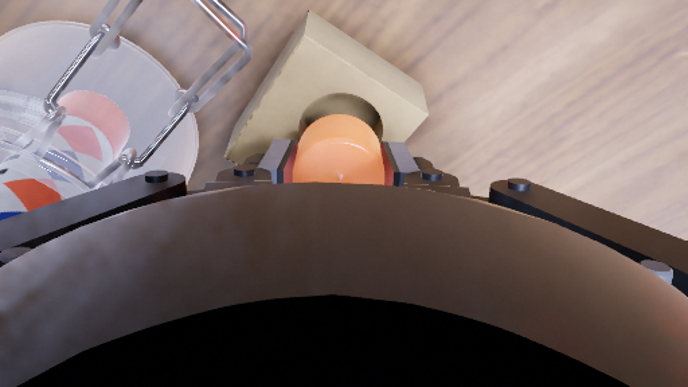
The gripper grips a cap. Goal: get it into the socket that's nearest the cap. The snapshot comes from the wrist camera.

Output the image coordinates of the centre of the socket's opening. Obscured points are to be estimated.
(340, 131)

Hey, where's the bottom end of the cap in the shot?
(339, 155)

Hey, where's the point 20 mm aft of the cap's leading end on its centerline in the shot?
(338, 177)

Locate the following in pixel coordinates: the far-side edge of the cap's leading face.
(338, 193)

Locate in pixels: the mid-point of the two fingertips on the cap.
(338, 178)

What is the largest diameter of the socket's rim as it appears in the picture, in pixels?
84 px

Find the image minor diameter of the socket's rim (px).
73 px

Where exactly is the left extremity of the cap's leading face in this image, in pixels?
(297, 153)

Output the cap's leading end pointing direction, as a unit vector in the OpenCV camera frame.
[0.00, -0.39, 0.92]

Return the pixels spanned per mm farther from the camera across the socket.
2.6

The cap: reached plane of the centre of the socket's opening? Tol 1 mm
No

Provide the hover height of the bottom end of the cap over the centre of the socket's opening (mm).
8.6 mm

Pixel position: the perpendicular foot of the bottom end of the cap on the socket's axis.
(340, 145)

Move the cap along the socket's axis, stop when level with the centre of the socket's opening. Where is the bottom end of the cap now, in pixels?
(339, 140)

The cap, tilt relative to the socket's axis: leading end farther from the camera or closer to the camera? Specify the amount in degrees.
Farther, 15.2 degrees

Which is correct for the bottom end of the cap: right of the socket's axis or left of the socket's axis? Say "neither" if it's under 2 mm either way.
neither

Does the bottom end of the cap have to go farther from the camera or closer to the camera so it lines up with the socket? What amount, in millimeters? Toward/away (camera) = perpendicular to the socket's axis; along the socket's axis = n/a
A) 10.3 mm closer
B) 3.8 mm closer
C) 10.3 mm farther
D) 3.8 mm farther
B

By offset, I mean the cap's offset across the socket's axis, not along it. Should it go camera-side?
Yes.
